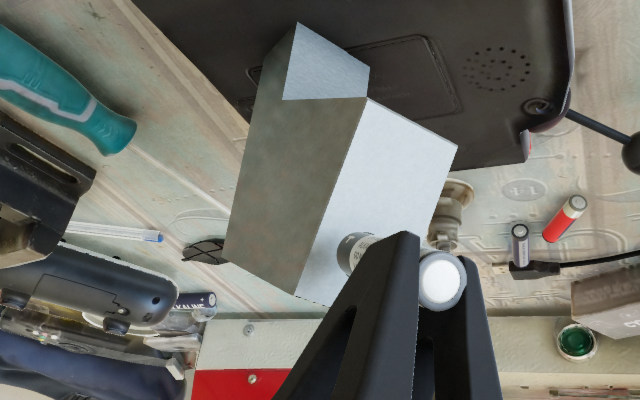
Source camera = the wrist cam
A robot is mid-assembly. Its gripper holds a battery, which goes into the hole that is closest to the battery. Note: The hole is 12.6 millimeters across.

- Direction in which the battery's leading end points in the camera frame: [-0.28, -0.03, 0.96]

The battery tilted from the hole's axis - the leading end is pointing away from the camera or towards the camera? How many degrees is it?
13° away

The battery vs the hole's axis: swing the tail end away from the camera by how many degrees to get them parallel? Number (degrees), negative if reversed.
13

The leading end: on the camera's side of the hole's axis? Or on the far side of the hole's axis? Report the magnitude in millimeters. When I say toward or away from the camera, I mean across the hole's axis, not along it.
8.6 mm to the camera's side

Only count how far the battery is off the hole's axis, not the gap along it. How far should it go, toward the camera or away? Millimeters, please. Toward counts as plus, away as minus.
-8.6 mm
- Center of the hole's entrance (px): x=363, y=257
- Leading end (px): x=355, y=253
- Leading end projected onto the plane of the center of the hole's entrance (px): x=335, y=246
